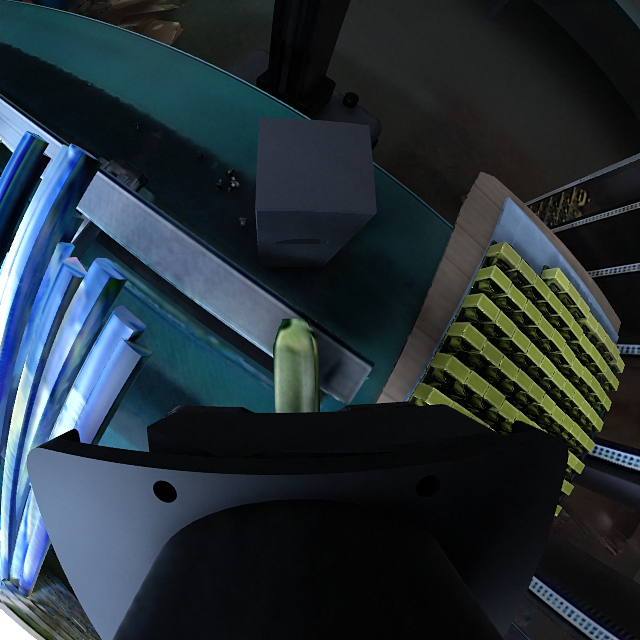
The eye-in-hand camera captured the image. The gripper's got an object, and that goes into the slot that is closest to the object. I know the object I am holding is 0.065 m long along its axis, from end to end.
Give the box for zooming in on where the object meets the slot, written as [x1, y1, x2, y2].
[190, 200, 440, 450]
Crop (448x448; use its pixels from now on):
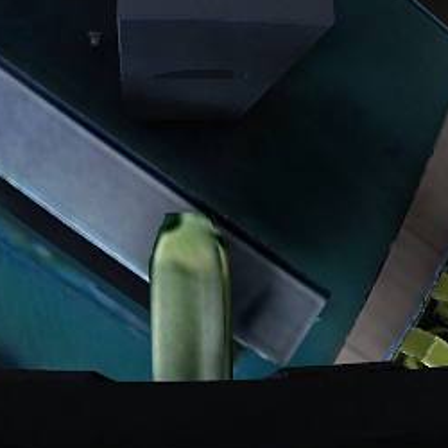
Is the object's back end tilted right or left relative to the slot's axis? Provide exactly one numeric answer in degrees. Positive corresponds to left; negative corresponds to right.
1
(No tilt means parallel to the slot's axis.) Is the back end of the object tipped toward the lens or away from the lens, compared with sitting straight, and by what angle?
Away from the lens, 6°
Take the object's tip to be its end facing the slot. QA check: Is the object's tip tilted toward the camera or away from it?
The tip is tilted 6° toward the camera.
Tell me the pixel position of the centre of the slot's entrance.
(202, 74)
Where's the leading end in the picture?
(189, 211)
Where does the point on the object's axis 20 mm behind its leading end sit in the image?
(190, 295)
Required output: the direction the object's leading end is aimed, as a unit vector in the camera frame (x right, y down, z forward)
[0.00, -1.00, -0.08]
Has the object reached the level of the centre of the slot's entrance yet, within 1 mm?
no
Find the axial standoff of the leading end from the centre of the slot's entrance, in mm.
34.3
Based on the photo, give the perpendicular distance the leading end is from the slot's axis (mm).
6.4
